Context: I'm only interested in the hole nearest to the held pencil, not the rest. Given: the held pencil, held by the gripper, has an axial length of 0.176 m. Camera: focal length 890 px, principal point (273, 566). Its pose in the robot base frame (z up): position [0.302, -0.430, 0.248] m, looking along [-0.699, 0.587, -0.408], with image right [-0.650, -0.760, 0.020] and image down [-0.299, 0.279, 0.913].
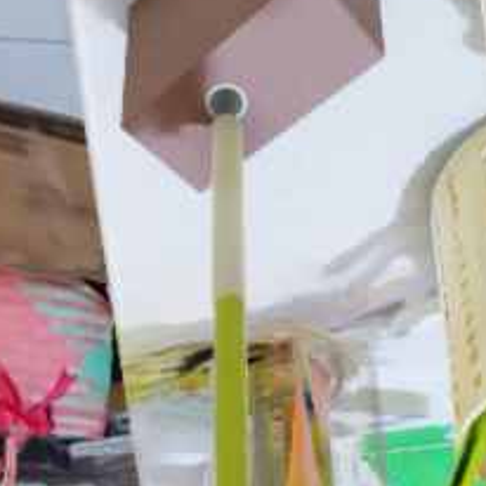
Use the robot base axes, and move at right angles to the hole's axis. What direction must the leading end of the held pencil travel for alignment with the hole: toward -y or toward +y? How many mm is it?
2 mm -y
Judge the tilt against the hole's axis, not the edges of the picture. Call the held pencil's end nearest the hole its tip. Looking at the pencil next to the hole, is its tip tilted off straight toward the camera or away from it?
Its tip is tilted off away from the camera.
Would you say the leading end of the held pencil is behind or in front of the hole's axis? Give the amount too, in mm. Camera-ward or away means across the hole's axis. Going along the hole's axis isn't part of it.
3 mm behind
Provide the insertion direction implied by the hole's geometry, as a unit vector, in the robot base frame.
[0.00, 0.00, -1.00]
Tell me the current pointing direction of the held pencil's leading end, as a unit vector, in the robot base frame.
[-0.04, 0.06, -1.00]
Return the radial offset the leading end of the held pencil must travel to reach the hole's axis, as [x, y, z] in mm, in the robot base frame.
[2.5, -2.1, 0.0]
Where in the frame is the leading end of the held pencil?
(227, 123)
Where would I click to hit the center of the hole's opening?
(226, 103)
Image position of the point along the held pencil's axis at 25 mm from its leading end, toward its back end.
(227, 189)
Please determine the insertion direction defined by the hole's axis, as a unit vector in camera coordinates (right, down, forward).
[-0.02, -0.91, 0.41]
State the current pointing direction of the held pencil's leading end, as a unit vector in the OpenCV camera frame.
[-0.03, -0.88, 0.47]
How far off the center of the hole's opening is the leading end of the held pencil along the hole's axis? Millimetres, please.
3 mm
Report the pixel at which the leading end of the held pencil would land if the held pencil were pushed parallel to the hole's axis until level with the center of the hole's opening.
(227, 114)
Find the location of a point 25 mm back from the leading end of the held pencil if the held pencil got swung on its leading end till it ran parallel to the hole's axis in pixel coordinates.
(226, 195)
